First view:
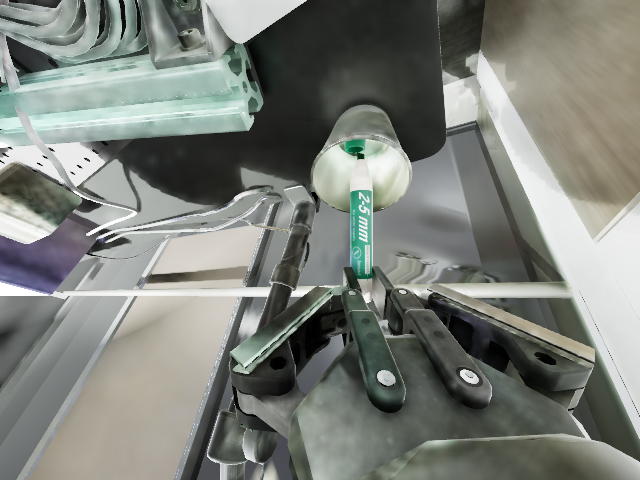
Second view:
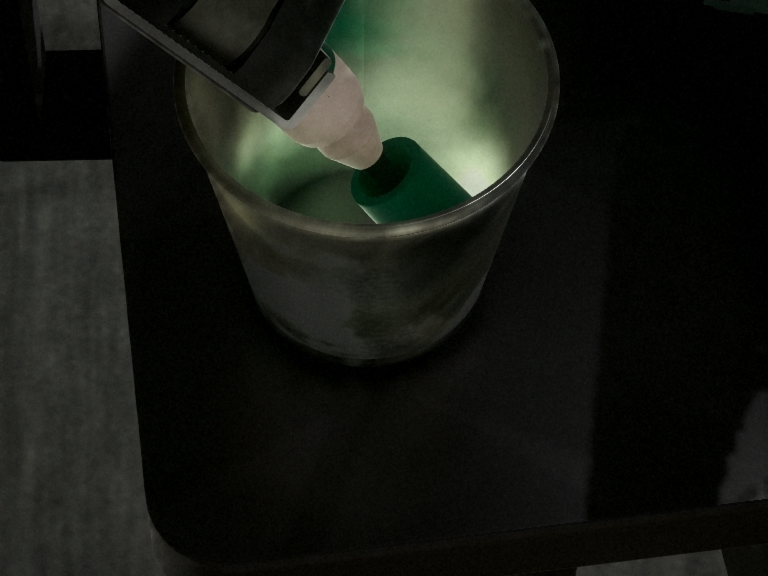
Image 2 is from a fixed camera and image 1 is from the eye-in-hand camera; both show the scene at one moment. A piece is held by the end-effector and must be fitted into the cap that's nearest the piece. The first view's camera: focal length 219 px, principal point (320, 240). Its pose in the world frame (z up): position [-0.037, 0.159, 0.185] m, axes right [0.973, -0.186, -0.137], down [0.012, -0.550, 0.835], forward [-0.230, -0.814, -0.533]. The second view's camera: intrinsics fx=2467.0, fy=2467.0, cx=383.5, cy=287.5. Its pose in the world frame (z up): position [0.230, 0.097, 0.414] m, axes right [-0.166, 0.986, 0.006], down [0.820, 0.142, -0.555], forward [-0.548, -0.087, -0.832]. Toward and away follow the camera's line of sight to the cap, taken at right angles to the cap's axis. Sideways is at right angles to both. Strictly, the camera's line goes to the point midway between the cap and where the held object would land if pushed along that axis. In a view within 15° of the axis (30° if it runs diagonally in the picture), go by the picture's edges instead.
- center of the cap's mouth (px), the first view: (355, 149)
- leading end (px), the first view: (360, 152)
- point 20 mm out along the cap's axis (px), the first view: (354, 175)
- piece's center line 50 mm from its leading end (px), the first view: (360, 217)
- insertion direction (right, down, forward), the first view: [0.01, -1.00, -0.02]
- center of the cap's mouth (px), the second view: (384, 170)
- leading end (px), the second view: (385, 171)
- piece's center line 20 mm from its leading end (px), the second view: (328, 110)
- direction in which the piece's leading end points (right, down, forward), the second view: [0.53, 0.53, 0.66]
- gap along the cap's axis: 4.0 mm
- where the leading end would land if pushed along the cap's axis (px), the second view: (396, 183)
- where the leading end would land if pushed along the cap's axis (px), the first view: (360, 147)
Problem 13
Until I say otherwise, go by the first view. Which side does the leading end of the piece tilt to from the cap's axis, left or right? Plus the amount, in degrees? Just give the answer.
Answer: left, 1 deg
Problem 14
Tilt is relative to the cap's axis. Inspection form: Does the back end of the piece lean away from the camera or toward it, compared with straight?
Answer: The back end leans 2° toward the camera.
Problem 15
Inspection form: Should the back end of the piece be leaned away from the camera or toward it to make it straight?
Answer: The back end should be leaned 2° away from the camera.
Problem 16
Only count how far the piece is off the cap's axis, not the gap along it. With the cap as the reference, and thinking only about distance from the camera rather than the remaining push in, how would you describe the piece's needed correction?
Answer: Further from the camera
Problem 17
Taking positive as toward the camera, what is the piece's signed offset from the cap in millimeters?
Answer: +3.9 mm
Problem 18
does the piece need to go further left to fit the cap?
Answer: yes
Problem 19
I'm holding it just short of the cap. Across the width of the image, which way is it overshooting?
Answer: To the right.
